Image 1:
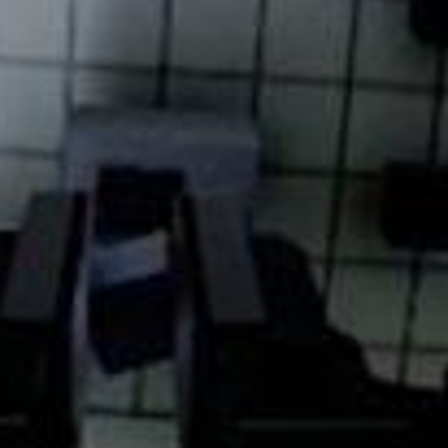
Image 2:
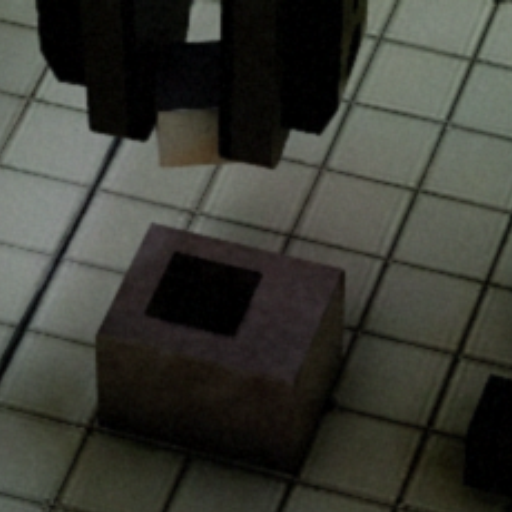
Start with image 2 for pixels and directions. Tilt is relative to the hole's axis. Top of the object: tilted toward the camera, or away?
Toward
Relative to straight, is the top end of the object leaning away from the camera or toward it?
It leans 5.1 degrees toward the camera.
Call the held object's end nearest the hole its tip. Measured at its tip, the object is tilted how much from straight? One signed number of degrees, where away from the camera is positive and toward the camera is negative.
+5.1°
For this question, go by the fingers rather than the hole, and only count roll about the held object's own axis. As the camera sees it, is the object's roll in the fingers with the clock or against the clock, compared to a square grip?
against the clock
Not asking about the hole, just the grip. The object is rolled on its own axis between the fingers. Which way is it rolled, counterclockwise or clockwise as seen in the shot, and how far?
Counterclockwise, 20.1°
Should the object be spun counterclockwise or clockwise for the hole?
Clockwise
